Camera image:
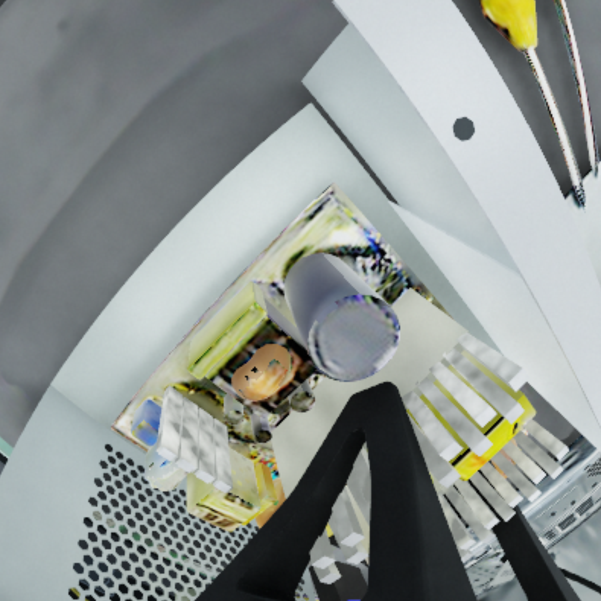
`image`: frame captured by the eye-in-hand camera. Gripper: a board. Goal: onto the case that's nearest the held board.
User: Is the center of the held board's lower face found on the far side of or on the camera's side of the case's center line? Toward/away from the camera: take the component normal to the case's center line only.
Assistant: far side

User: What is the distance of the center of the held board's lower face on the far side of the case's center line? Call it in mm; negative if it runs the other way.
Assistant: 16.3

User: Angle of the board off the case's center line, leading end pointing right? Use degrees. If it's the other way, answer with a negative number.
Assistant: -4

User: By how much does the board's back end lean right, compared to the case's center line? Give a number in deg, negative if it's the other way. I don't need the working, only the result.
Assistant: 4

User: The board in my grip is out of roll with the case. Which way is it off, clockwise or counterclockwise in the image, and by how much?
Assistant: Counterclockwise, by 2°.

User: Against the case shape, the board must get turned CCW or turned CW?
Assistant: CW

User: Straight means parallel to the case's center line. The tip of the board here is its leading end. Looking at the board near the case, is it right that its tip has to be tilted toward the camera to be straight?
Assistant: Yes

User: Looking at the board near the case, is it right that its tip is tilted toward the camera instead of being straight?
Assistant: No
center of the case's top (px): (294, 388)
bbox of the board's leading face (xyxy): [111, 181, 524, 546]
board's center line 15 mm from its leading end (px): (364, 450)
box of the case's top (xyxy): [49, 100, 515, 534]
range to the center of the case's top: 14.8 cm
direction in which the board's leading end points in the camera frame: [-0.39, -0.30, 0.87]
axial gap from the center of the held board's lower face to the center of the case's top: 9.9 mm
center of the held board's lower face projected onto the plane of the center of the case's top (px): (345, 409)
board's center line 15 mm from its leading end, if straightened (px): (361, 452)
